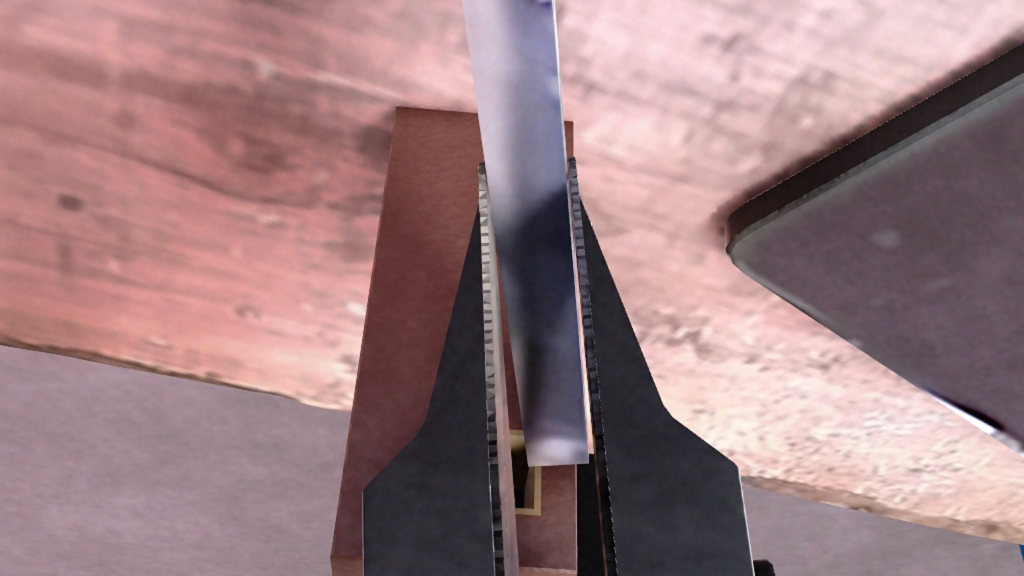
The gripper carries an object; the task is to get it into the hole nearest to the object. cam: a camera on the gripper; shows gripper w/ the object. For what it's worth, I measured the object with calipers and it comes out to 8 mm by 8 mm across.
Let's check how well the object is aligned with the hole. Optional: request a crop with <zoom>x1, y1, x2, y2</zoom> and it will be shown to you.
<zoom>430, 250, 750, 570</zoom>
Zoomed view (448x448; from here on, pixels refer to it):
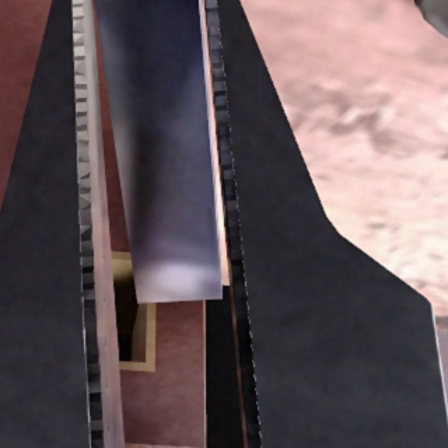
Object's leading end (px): (179, 268)
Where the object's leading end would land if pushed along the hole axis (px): (170, 306)
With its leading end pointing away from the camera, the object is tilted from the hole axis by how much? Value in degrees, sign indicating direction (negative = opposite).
-8
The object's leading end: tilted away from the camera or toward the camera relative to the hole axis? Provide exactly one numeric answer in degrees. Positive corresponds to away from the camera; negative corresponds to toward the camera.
-8
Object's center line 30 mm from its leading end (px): (153, 33)
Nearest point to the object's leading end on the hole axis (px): (96, 268)
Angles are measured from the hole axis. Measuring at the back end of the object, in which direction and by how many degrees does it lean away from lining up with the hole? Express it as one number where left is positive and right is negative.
+12°
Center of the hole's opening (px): (90, 306)
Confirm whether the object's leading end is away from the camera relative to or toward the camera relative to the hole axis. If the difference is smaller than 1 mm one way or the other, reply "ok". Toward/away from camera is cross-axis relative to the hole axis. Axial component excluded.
Away
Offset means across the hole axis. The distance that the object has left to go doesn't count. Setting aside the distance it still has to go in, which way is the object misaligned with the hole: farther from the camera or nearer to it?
Farther
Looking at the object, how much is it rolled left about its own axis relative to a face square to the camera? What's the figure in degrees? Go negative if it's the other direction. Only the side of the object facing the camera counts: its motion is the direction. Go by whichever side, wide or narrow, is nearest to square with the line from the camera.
4
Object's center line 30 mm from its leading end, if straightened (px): (225, 81)
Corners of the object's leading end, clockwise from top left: (138, 238), (220, 234), (222, 299), (137, 303)
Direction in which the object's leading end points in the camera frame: [0.10, 0.74, 0.67]
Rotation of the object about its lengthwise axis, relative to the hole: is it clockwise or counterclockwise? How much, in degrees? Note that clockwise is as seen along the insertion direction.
Counterclockwise, 1 degree
